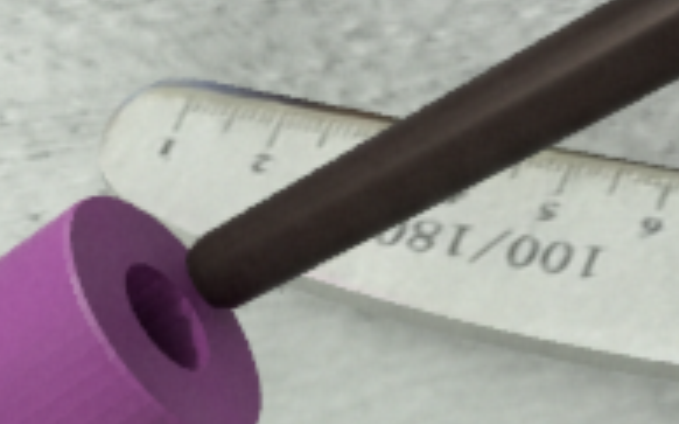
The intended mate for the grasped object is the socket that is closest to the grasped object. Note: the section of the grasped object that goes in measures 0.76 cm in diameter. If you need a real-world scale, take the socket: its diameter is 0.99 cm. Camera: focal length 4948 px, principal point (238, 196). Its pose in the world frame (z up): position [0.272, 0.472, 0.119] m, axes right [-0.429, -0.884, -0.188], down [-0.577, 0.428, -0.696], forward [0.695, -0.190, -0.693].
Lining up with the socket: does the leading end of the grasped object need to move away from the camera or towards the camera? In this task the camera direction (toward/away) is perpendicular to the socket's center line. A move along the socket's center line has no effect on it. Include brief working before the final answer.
Leading end at (199, 282), socket at (167, 316)
Gap along the axis ≈ 0.2 mm
Pushed straight in, it lands at (198, 283)
Its miss has a component of 44.4 px away from the camera
Scale that way ≈ 5.25 px/mm
Offset = 44.4 / 5.25 = 8.5 mm
So: Towards

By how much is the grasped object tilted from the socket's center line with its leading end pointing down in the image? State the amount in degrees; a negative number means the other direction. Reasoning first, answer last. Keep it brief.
Leading end at (199, 282)
30 mm back along its center line: (506, 115)
If it were straight, that would be at (483, 84)
The difference has a component of 38.1 px down in the image
At about 12.72 px/mm, that's 38.1 / 12.72 = 3.0 mm
Its back end leans asin(3.0 / 30) = 6° that way, so its leading end points up in the image
So: -6

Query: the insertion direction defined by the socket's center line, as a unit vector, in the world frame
[0.30, 0.81, -0.50]

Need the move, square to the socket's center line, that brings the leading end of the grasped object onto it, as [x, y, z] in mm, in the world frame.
[-5.8, 4.7, 4.1]

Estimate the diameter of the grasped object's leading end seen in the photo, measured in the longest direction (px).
76

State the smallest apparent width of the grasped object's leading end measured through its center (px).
30

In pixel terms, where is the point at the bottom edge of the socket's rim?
(203, 368)

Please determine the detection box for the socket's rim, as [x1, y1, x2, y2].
[124, 263, 209, 370]

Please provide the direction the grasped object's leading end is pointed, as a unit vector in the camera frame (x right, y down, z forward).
[-0.81, 0.45, 0.39]

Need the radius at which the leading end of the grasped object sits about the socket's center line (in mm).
8.5
